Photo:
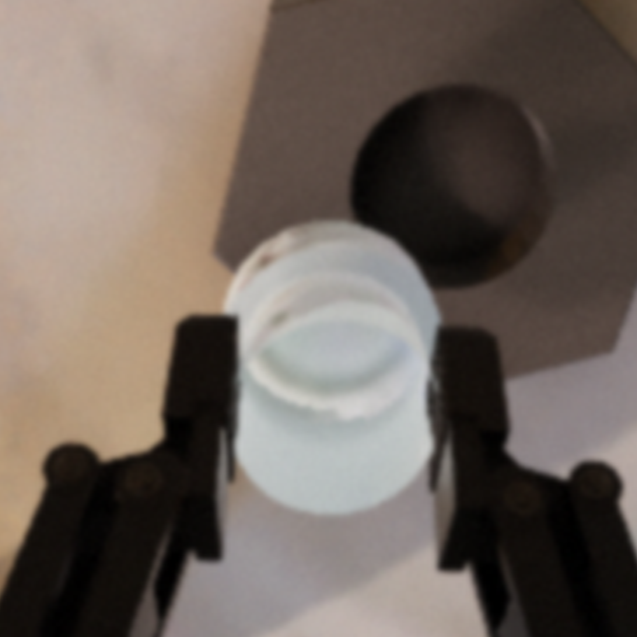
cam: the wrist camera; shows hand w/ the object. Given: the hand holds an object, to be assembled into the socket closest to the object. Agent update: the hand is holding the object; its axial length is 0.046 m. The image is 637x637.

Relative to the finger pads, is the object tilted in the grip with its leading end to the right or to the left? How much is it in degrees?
0°

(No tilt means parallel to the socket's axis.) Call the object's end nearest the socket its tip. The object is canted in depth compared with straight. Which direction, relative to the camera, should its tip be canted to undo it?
Toward the camera

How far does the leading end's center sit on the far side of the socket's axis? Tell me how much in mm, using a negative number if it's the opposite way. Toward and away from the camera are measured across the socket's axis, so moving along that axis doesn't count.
9

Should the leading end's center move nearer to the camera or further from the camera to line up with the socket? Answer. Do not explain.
nearer
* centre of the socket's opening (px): x=455, y=189
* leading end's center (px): x=327, y=321
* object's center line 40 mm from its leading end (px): x=331, y=409
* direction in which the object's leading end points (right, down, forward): [0.06, -0.33, 0.94]
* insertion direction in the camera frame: [0.05, -0.38, 0.92]
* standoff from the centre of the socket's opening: 30 mm
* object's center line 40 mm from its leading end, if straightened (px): x=333, y=422
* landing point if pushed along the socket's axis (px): x=323, y=268
